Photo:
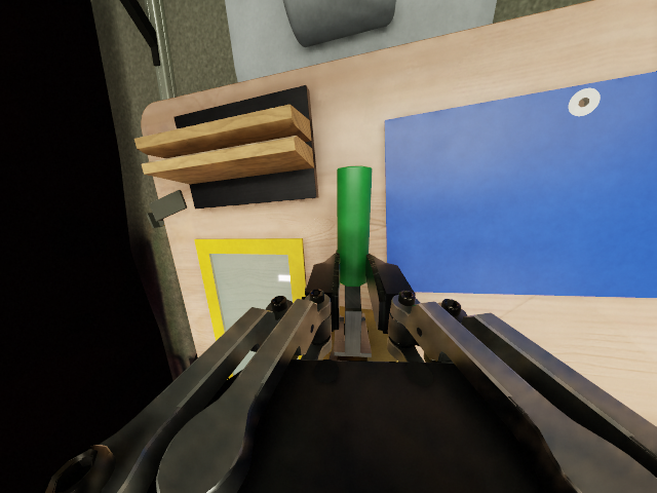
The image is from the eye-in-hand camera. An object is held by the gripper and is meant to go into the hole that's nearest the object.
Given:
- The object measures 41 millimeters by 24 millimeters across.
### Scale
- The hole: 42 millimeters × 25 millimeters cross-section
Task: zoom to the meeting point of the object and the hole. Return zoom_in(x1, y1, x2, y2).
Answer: zoom_in(190, 130, 480, 420)
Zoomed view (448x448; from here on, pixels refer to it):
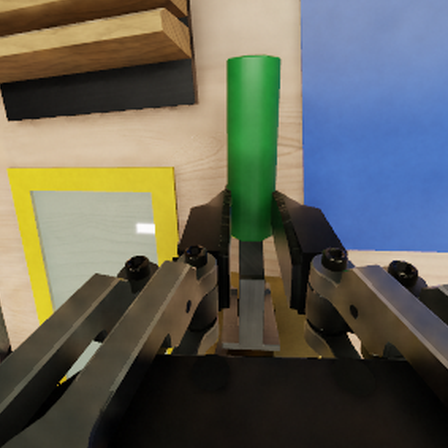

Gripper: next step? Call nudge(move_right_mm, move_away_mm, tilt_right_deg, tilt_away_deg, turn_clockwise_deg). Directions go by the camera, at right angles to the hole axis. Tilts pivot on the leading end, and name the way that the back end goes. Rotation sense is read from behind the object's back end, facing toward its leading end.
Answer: nudge(-0.1, -0.2, 0, 1, 9)

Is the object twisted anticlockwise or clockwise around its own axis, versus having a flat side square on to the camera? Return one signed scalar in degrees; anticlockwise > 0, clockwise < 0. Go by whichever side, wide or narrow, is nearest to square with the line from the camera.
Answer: 3

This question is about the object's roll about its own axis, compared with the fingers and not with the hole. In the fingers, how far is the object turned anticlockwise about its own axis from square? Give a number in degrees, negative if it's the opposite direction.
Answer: 0

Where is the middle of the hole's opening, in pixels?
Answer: (248, 327)

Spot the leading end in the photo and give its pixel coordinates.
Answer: (248, 315)

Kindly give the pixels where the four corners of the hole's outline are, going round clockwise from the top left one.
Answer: (230, 297), (275, 303), (272, 368), (213, 357)

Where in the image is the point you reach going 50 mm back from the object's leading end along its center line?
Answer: (250, 218)

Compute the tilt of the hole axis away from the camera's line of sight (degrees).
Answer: 50 degrees
